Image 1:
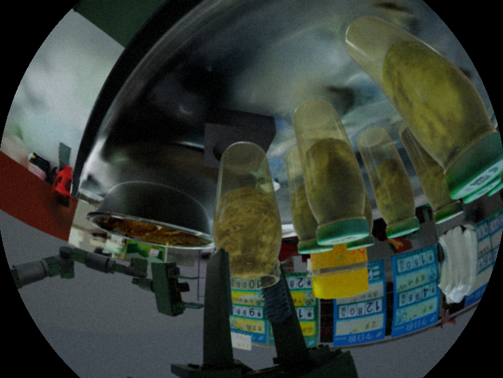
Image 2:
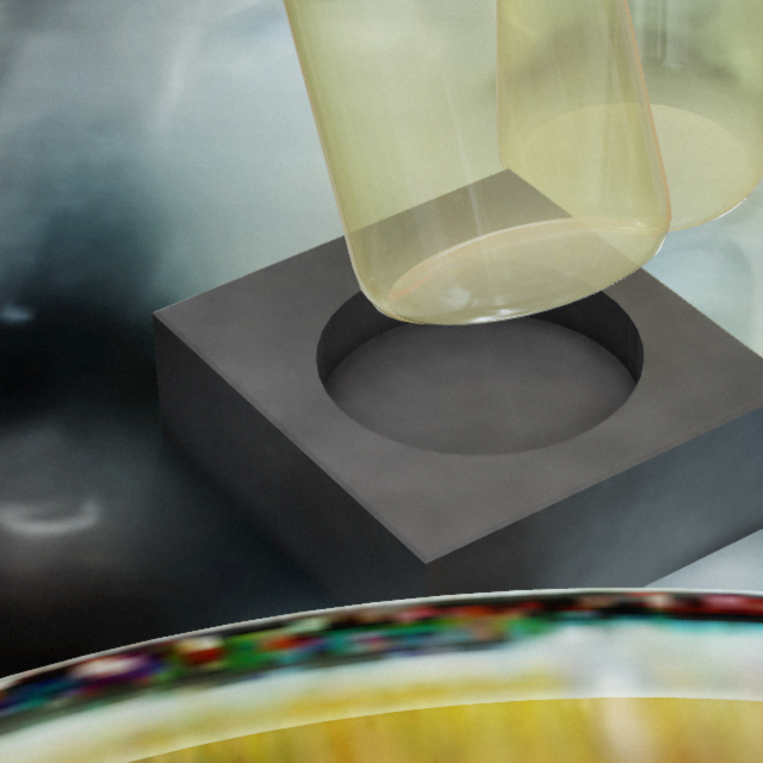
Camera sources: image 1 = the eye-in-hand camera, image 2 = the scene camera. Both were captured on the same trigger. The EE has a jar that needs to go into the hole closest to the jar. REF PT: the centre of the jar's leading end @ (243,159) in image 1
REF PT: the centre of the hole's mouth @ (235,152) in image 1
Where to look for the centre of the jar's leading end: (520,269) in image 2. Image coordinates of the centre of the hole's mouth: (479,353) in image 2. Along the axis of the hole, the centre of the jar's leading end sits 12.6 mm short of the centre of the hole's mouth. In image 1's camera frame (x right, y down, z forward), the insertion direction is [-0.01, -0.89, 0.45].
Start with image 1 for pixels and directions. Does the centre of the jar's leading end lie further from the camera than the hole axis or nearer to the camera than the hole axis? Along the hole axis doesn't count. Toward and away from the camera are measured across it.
Nearer
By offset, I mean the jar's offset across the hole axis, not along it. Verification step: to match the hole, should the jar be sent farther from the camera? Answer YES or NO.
YES
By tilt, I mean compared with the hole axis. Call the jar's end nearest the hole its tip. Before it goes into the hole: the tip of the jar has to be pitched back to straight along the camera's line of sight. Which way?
Toward the lens
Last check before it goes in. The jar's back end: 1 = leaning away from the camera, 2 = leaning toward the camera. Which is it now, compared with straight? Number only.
2
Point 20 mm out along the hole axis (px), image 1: (234,164)
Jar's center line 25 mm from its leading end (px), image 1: (244,171)
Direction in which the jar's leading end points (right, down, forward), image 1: [-0.06, -0.68, 0.73]
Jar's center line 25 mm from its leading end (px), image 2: (490,148)
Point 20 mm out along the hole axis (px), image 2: (479,267)
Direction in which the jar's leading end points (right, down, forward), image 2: [0.24, 0.91, 0.35]
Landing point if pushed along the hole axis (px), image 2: (520,323)
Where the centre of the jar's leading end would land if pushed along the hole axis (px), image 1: (244,152)
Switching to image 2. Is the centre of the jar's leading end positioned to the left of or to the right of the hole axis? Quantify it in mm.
7.8 mm right
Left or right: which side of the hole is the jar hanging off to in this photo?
right
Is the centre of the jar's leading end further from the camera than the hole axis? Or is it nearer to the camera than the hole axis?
Further
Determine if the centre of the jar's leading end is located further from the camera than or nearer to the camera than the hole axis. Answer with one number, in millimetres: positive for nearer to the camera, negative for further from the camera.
-9.7
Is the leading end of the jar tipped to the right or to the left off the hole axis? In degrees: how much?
13° right
